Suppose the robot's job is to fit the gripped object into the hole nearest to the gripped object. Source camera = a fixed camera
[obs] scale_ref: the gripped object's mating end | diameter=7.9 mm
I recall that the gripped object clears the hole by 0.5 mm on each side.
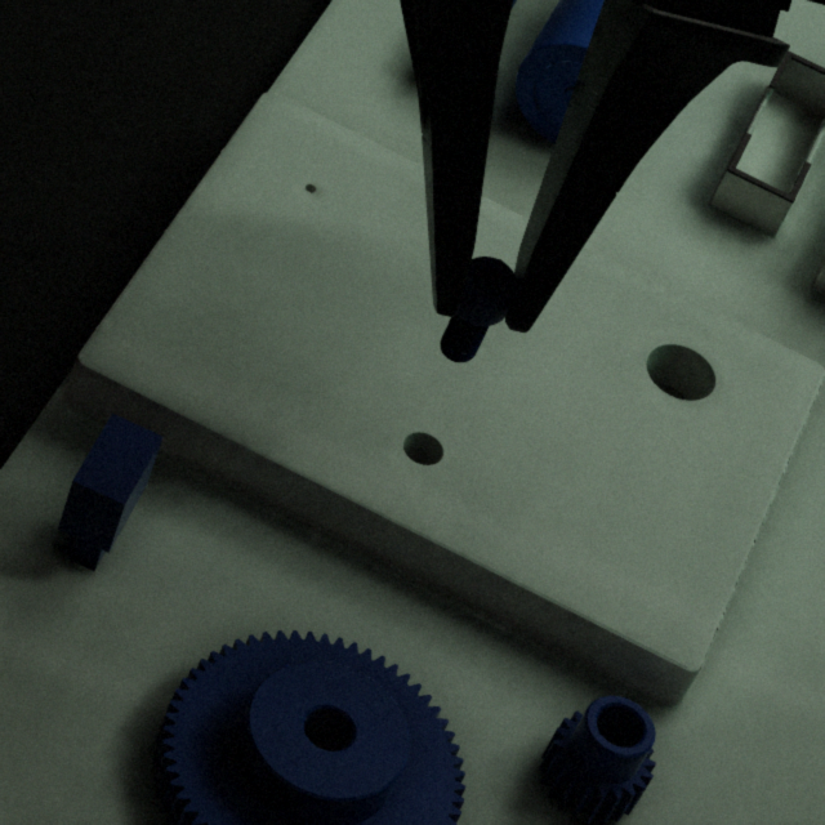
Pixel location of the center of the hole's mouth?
(423, 448)
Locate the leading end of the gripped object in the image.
(458, 347)
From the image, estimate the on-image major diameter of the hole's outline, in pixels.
41
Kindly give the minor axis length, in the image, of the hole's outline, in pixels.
29
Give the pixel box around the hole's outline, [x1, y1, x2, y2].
[403, 432, 442, 464]
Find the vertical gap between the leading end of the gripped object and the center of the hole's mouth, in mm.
35
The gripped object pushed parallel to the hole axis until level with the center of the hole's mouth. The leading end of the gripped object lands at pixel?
(412, 451)
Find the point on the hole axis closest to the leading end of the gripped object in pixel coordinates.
(468, 345)
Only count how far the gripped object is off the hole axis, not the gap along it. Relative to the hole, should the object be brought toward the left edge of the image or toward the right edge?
It should be brought toward the right edge.
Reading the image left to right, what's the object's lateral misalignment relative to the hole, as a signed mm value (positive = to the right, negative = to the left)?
-2 mm
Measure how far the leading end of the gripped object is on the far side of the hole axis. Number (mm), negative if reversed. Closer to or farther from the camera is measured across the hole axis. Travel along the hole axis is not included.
-2
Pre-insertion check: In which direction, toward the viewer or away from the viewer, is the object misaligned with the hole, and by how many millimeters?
Toward the viewer, 2 mm
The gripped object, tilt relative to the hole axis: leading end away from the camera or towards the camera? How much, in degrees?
13° away
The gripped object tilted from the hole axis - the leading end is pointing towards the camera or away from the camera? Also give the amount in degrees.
13° away
